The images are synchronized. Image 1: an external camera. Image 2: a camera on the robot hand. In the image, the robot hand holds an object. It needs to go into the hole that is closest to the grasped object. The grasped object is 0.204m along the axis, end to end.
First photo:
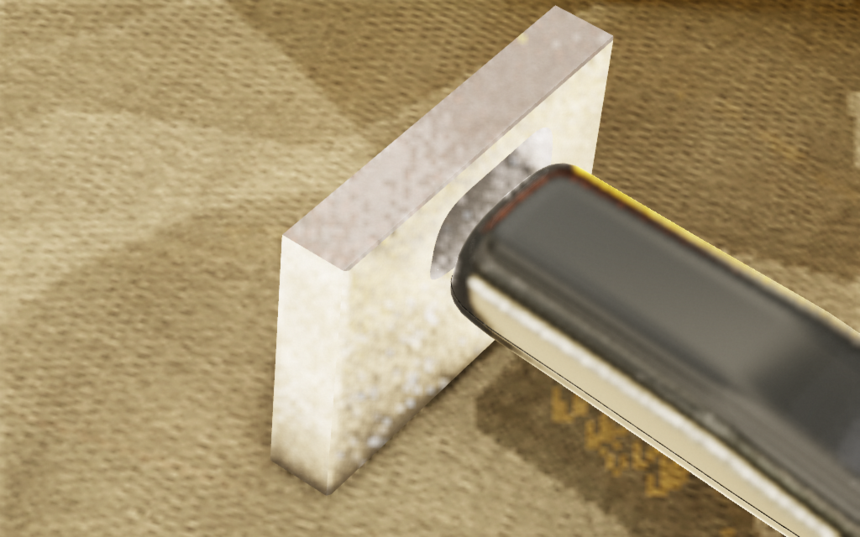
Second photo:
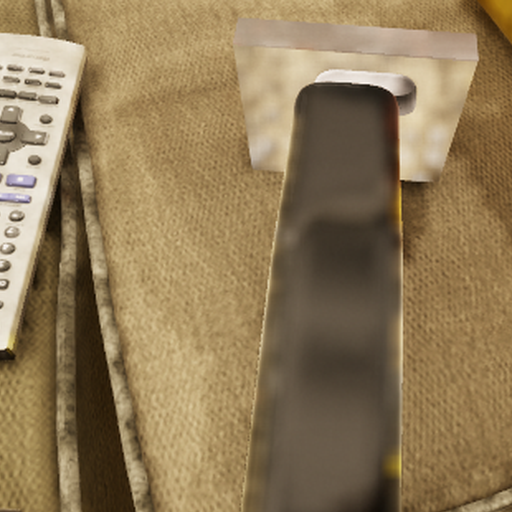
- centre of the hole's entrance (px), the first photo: [493, 201]
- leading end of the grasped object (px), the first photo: [496, 220]
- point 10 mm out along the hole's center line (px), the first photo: [532, 223]
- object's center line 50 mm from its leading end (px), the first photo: [693, 345]
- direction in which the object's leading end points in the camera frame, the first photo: [-0.79, -0.52, 0.32]
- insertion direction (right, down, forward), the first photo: [-0.80, -0.47, 0.38]
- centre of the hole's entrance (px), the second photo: [364, 94]
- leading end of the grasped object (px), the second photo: [347, 96]
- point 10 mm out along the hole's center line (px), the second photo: [363, 112]
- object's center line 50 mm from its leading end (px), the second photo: [341, 199]
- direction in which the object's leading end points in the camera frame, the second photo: [0.06, -0.93, 0.35]
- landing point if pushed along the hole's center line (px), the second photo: [348, 87]
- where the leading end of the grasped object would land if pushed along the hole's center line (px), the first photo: [475, 209]

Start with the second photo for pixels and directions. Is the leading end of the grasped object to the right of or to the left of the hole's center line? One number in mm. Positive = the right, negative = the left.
-7.0

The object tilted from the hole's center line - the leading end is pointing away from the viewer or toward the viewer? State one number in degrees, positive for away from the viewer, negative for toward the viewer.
-4

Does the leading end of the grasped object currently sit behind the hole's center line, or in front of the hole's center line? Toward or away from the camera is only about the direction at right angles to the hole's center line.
in front

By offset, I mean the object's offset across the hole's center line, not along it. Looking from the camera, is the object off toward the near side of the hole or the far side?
Near side

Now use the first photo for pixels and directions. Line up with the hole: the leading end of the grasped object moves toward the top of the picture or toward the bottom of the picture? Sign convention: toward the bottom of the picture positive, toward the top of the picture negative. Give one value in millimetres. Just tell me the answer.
-3.3

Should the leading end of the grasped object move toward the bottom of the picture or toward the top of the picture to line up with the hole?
up
